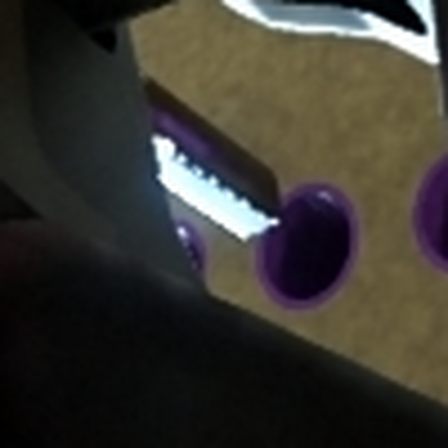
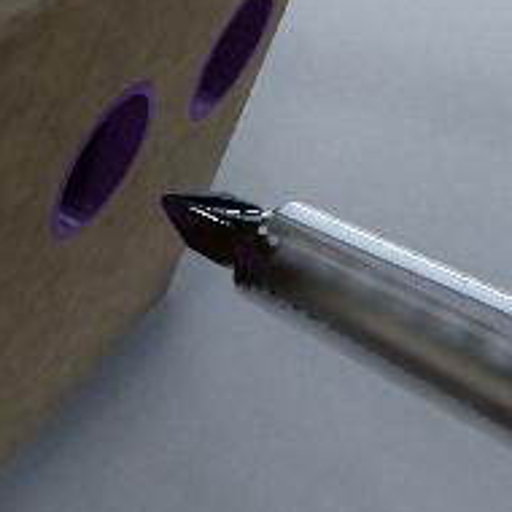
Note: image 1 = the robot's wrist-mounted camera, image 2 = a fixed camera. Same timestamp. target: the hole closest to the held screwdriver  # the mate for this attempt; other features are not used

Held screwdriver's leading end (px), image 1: [279, 218]
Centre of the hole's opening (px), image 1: [307, 244]
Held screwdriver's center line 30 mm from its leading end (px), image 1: [195, 158]
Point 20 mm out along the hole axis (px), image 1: [227, 178]
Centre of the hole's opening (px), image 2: [104, 163]
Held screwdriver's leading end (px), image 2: [163, 198]
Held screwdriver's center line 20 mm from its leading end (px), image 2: [369, 300]
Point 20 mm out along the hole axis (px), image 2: [301, 268]
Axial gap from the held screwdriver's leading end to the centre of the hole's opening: 6.5 mm
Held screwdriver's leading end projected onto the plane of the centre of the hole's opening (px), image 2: [105, 167]
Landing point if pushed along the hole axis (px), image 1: [304, 239]

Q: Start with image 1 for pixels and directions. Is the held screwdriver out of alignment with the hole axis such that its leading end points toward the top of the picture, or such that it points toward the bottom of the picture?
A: Up

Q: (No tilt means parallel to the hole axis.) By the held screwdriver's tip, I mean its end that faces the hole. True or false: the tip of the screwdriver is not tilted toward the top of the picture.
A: False

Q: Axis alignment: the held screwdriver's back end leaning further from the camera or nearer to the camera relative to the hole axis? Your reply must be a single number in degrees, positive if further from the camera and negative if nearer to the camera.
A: -17

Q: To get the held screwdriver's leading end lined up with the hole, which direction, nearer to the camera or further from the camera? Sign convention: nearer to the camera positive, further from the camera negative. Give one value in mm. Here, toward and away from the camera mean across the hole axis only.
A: 0.9
